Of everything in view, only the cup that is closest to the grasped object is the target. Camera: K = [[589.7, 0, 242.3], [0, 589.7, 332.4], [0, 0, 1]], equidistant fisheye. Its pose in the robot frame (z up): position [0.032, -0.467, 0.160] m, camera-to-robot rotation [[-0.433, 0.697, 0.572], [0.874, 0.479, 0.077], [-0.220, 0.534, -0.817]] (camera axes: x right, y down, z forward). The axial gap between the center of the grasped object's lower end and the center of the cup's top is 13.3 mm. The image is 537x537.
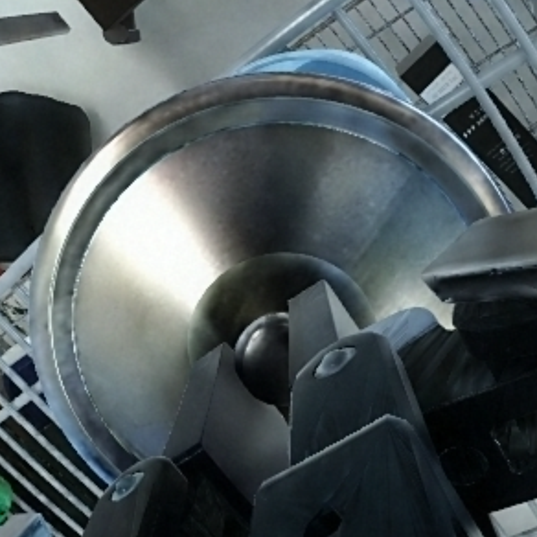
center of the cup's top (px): [307, 181]
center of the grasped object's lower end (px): [282, 338]
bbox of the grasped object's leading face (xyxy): [66, 111, 496, 514]
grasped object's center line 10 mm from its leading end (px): [283, 358]
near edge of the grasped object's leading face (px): [349, 118]
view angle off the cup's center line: 19°
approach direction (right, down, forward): [0.22, -0.53, 0.82]
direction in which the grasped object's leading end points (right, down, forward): [0.04, -0.35, 0.93]
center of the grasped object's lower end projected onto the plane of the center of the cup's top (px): [293, 303]

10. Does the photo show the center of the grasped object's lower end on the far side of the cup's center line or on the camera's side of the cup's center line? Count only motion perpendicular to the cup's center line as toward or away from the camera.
far side

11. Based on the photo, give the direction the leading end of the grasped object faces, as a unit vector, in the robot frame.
[0.27, -0.06, -0.96]

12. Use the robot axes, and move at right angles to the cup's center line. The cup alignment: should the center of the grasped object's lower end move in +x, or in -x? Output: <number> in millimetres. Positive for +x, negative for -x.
-24.9

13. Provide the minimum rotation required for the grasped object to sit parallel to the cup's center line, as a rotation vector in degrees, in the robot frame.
[3, 16, 0]

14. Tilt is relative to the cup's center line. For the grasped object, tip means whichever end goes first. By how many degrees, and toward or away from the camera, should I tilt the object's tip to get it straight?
15 degrees, toward the camera.

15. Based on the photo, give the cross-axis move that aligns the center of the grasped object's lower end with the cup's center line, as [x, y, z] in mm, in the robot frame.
[-24.9, -10.5, 0.0]

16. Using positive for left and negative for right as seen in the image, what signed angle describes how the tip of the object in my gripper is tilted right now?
7°

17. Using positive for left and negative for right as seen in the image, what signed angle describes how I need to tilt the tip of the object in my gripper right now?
-7°
